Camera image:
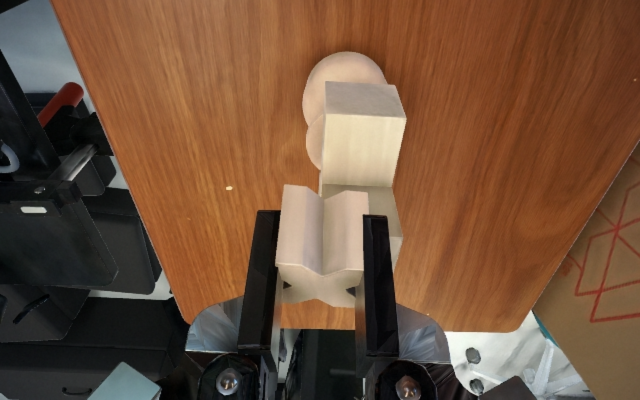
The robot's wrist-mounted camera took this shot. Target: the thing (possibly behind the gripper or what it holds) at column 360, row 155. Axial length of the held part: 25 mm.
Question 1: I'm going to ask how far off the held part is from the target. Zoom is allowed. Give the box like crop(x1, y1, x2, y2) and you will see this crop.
crop(170, 10, 530, 370)
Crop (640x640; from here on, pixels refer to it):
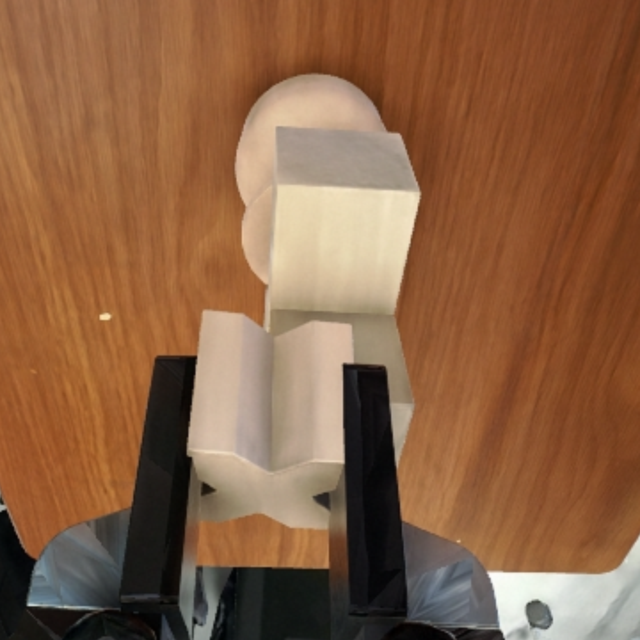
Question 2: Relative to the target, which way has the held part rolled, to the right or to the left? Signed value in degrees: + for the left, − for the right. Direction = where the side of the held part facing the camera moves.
-4.5
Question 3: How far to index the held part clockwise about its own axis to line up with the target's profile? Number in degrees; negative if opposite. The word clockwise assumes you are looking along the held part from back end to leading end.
-4.5
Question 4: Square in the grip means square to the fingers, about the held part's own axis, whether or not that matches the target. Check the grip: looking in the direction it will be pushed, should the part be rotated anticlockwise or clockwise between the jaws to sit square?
It should be rotated anticlockwise between the jaws.
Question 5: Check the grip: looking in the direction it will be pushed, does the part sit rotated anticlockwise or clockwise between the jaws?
It sits rotated clockwise between the jaws.
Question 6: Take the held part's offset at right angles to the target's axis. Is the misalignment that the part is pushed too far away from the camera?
No
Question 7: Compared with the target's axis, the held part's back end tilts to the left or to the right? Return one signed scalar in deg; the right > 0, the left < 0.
-1.0
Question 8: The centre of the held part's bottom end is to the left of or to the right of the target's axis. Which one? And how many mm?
14 mm left
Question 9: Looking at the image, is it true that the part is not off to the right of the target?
Yes
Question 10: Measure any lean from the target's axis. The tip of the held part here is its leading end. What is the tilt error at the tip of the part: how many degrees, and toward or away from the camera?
11.4° toward the camera
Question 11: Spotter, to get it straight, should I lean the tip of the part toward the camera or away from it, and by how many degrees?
Away from the camera, 11.4°
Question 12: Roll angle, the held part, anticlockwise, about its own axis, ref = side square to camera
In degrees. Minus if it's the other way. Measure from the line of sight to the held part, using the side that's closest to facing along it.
-6.1
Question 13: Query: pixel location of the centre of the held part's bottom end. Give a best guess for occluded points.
[268, 359]
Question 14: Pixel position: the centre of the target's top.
[339, 259]
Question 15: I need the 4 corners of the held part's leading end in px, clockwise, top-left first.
[201, 307], [352, 322], [324, 402], [195, 391]
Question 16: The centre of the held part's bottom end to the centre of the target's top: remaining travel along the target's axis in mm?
37 mm
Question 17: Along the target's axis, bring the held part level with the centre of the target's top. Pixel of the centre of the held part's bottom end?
[272, 240]
